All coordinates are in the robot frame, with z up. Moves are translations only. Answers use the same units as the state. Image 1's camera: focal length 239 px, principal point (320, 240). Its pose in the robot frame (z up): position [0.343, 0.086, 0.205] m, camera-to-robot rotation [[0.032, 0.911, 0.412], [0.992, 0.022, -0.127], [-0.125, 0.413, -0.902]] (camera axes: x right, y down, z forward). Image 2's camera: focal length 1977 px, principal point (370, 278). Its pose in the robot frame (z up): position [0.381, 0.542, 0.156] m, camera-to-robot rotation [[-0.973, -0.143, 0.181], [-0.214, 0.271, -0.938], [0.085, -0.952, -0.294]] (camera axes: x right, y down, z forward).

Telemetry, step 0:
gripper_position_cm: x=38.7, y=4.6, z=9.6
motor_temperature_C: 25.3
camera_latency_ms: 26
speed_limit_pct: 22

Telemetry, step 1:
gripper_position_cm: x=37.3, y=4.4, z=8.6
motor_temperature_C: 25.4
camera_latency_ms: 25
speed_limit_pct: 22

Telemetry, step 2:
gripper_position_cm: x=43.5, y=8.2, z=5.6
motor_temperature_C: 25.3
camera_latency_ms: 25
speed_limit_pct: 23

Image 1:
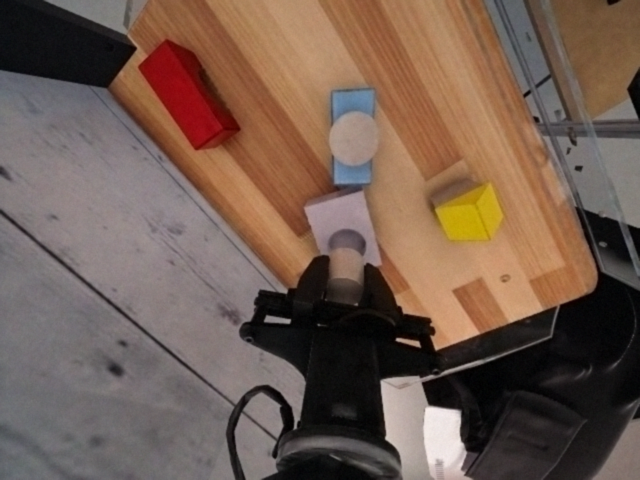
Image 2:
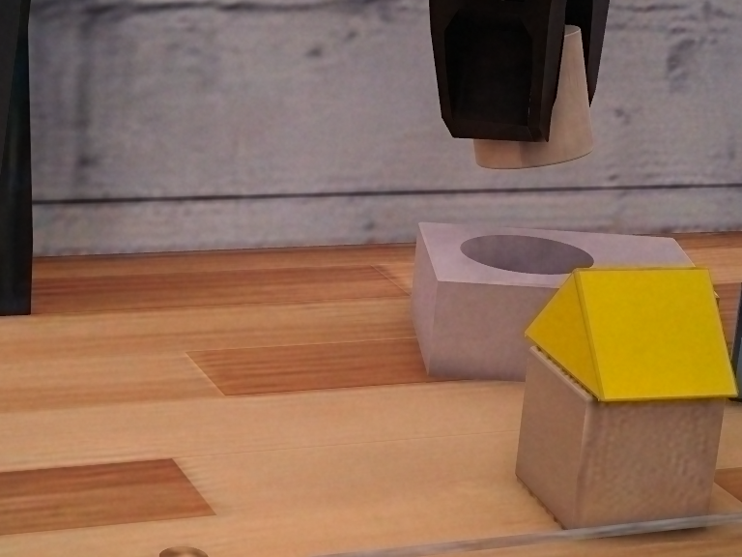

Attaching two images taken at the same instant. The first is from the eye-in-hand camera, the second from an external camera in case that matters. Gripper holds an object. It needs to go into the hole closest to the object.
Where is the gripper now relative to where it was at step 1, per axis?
x=6.2, y=3.8, z=-3.0
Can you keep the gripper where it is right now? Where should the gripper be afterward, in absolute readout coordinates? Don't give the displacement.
x=43.5, y=8.2, z=5.6
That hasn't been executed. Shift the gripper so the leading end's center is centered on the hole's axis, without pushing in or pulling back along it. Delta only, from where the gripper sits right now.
x=-0.1, y=0.1, z=0.0
